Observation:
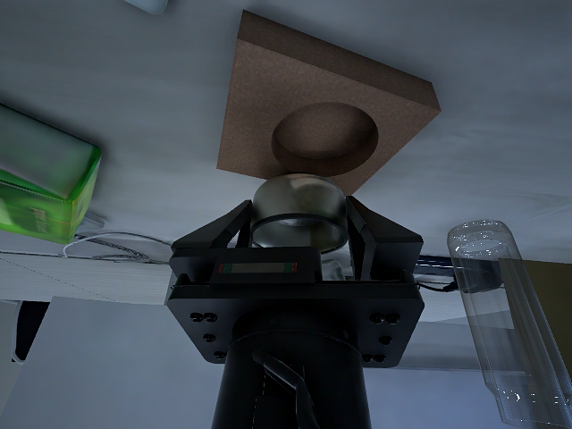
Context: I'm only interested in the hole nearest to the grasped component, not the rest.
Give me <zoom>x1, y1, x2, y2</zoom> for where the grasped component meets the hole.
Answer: <zoom>250, 80, 450, 280</zoom>
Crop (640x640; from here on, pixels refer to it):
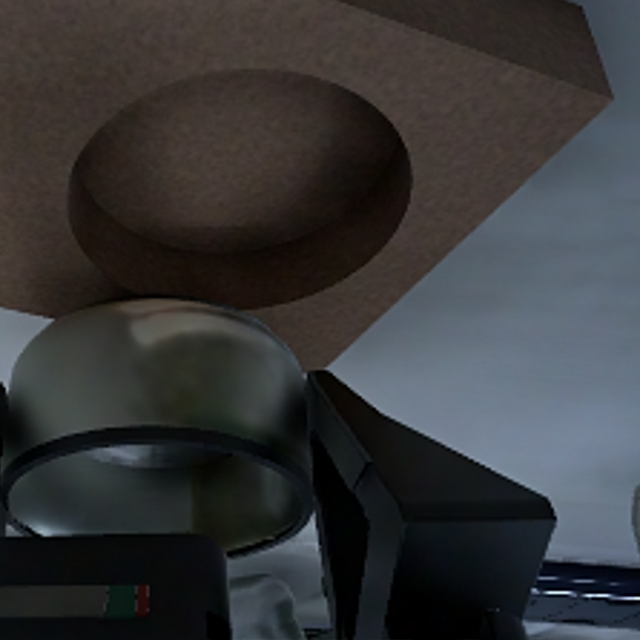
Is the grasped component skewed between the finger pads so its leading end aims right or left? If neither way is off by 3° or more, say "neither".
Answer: neither
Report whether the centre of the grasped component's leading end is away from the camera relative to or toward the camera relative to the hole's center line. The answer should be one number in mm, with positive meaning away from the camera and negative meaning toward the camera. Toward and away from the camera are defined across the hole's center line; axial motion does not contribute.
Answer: 39
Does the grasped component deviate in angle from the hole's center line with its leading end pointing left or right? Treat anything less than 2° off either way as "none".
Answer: none
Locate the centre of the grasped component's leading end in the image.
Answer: [156, 370]
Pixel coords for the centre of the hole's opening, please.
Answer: [234, 211]
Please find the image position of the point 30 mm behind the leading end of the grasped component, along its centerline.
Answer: [154, 480]
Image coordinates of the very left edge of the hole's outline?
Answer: [68, 217]
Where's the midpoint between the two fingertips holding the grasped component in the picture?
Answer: [155, 399]
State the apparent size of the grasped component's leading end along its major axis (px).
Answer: 260 px
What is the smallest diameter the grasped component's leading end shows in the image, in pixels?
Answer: 143 px
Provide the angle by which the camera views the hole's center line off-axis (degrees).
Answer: 47.8°
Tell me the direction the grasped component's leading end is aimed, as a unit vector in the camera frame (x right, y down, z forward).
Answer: [0.04, -0.88, 0.48]
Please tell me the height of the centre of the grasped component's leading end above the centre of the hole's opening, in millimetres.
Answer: 15 mm
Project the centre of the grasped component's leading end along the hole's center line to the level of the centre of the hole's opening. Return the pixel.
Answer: [157, 319]
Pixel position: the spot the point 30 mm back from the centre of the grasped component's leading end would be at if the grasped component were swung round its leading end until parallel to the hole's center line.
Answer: [154, 481]
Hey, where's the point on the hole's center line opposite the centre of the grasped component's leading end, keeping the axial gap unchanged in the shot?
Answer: [237, 268]
